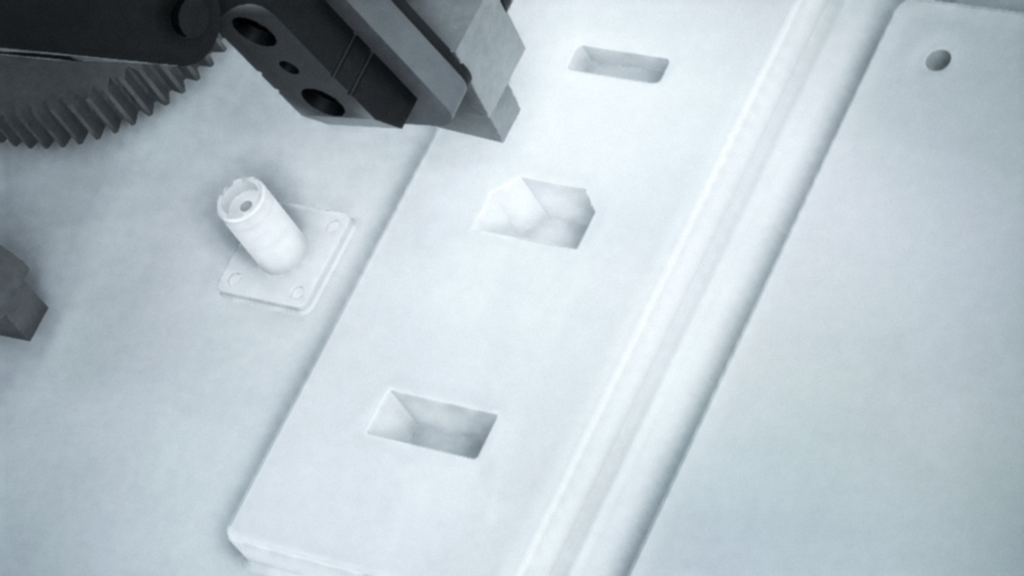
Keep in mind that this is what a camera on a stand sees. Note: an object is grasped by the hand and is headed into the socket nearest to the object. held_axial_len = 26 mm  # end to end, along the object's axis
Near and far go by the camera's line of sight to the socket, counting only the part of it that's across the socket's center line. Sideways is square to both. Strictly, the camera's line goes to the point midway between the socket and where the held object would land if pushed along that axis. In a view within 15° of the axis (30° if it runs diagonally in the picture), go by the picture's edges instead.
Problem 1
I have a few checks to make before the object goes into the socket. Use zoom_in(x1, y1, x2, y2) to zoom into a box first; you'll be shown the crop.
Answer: zoom_in(310, 0, 710, 400)
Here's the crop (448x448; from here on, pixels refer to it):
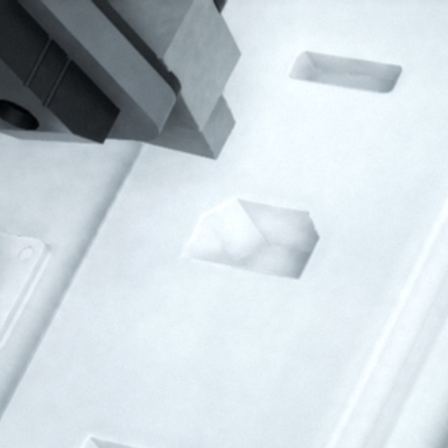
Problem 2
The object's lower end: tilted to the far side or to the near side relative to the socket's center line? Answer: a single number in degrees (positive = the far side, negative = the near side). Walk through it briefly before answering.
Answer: If it were straight, the object would be seen about 44° from end-on
It's seen about 39° from end-on
Its tail end leans 44 - 39 = 5° to the near side, so its lower end points to the far side
=> +5
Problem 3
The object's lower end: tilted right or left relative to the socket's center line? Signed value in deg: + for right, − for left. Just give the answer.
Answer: -4
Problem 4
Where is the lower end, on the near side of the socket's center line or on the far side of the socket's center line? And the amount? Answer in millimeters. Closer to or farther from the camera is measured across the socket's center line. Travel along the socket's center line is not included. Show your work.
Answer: Lower end at [173, 121], socket at [254, 235]
Gap along the axis ≈ 24.7 mm
Pushed straight in, it lands at [248, 229]
Its miss has a component of 9.3 px to the far side
Scale that way ≈ 5.6 px/mm
Offset = 9.3 / 5.6 = 1.7 mm
=> 1.7 mm to the far side
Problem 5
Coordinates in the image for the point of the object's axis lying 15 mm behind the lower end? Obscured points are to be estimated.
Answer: [137, 53]
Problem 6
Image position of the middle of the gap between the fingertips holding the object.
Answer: [116, 20]
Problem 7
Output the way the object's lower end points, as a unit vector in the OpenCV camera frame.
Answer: [0.29, 0.52, 0.80]
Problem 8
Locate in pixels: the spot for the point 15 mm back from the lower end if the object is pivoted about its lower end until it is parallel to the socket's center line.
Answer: [125, 51]
